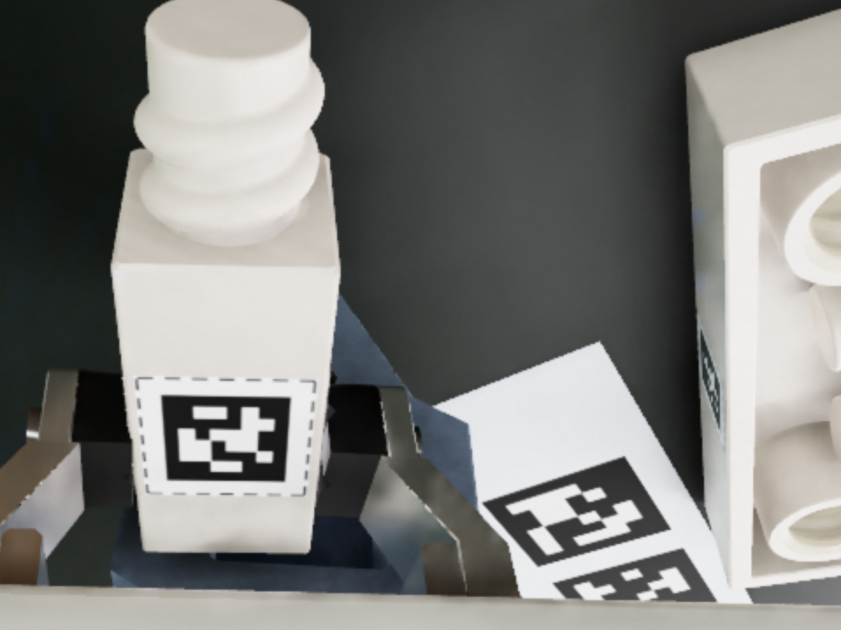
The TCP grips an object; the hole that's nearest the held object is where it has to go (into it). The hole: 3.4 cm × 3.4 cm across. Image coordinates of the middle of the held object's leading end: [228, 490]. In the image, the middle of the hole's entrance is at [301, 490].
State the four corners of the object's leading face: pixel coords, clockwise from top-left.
[154, 432], [304, 434], [309, 555], [142, 553]
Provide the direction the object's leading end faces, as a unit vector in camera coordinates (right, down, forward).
[-0.03, 0.67, 0.74]
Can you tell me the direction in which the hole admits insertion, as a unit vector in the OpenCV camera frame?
[-0.04, 0.61, 0.79]
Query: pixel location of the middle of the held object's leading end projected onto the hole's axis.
[302, 481]
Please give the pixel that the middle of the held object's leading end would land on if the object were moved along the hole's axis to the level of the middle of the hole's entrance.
[228, 499]
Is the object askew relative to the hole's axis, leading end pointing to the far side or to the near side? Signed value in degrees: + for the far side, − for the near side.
-4
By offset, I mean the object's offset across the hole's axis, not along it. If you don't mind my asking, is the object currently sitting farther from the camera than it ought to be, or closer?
closer
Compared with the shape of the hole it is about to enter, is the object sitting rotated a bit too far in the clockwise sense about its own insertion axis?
No
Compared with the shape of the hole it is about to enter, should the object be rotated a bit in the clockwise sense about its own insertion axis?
Yes
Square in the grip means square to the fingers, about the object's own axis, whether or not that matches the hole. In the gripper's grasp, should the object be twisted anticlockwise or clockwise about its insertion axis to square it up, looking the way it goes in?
Anticlockwise
